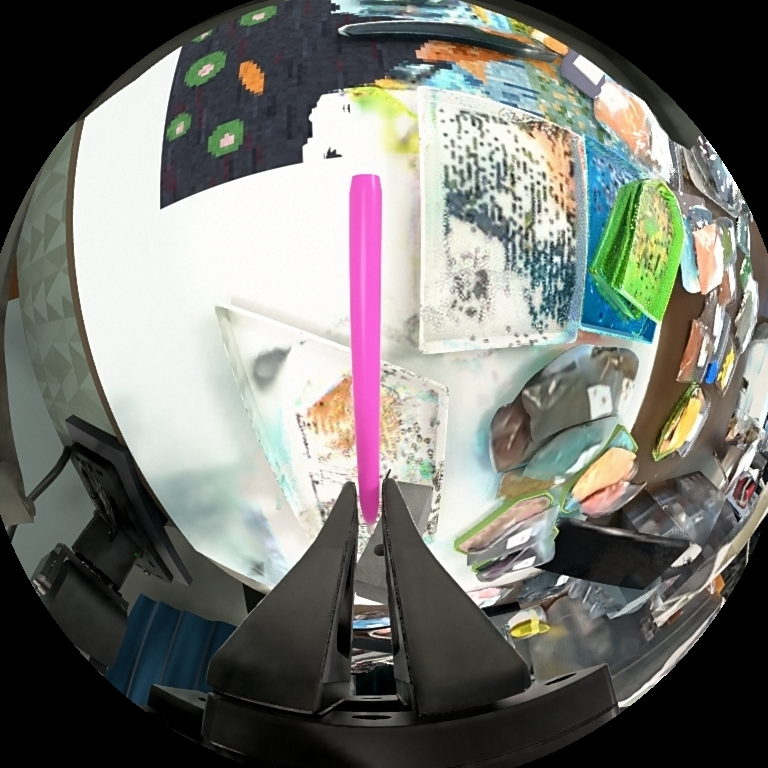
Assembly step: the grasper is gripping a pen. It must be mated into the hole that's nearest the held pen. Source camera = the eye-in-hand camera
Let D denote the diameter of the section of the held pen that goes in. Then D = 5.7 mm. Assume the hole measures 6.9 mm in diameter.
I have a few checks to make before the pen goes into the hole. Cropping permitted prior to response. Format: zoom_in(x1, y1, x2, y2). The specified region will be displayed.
zoom_in(320, 470, 420, 570)
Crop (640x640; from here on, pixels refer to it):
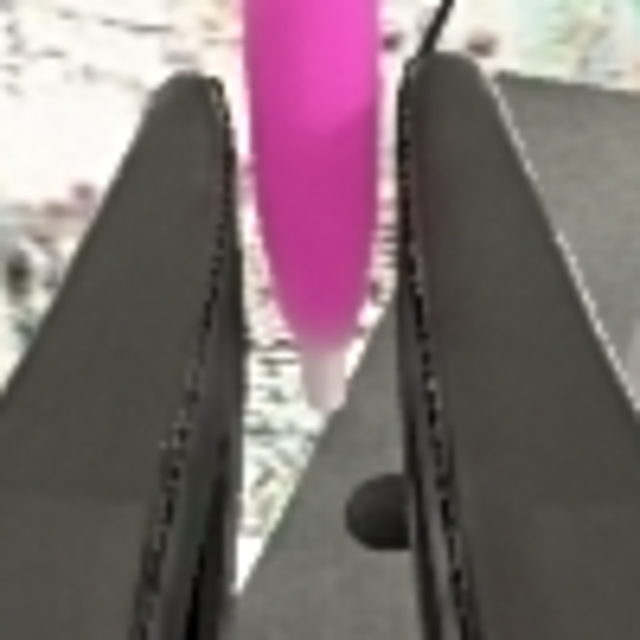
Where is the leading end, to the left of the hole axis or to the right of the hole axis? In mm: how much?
left, 2.8 mm
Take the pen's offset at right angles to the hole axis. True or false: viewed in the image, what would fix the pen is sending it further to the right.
True
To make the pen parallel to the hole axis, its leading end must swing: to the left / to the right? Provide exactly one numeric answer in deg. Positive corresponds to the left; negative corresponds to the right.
-5
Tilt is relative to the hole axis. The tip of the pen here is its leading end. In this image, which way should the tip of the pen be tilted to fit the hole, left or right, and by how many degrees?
Right, 5 degrees
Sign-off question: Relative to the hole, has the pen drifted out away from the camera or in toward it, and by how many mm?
Out away from the camera, 2.1 mm
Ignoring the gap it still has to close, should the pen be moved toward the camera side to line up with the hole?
Yes
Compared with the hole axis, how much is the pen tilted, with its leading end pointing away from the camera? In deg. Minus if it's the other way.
7
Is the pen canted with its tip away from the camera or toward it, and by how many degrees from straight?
Tip away from the camera, 7°
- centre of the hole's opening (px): (393, 512)
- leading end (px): (324, 395)
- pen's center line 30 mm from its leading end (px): (314, 114)
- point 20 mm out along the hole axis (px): (358, 345)
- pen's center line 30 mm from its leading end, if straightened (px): (253, 76)
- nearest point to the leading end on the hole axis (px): (372, 410)
